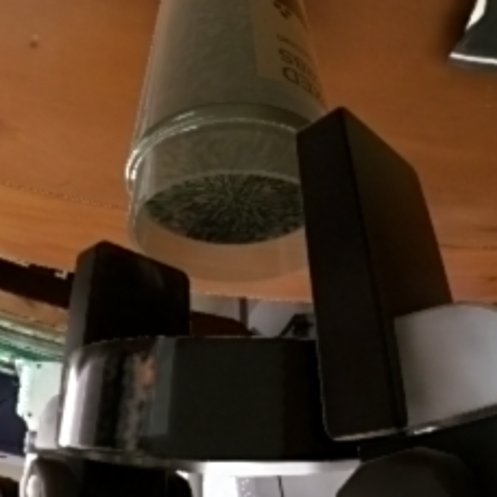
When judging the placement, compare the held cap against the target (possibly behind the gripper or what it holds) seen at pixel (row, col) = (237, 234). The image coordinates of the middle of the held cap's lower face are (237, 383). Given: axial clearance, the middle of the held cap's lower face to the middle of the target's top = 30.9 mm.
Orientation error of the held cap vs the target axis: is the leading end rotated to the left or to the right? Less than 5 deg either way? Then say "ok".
ok
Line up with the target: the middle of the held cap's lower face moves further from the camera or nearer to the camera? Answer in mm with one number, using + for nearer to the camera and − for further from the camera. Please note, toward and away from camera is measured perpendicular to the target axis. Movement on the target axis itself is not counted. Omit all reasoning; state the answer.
-11
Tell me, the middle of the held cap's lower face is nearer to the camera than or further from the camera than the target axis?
Nearer
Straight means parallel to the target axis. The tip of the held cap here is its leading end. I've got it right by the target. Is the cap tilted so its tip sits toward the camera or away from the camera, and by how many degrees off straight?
Tip toward the camera, 3°
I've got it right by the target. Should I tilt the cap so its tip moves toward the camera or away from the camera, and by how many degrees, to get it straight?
Tip away from the camera, 3°
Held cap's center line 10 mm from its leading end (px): (235, 454)
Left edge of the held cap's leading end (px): (75, 369)
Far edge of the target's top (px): (235, 285)
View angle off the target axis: 58 deg
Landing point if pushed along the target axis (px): (234, 203)
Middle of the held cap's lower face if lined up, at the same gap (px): (237, 400)
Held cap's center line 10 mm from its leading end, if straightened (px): (238, 453)
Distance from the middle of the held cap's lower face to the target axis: 11 mm
